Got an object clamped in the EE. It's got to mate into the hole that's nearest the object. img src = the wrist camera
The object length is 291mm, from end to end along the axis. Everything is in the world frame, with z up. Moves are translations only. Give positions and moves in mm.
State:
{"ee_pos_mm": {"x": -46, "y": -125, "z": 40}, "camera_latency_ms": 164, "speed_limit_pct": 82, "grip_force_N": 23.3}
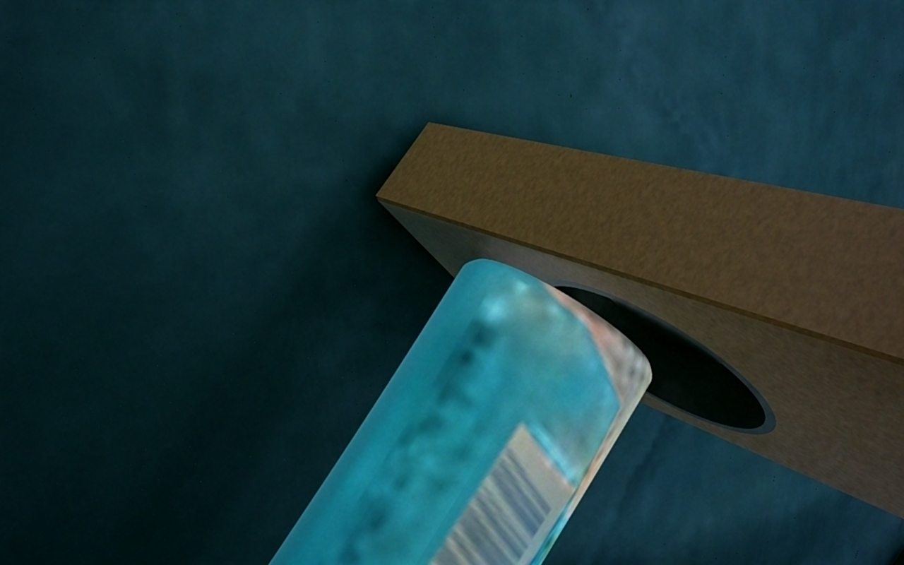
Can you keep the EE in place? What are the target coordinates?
{"x": -46, "y": -125, "z": 40}
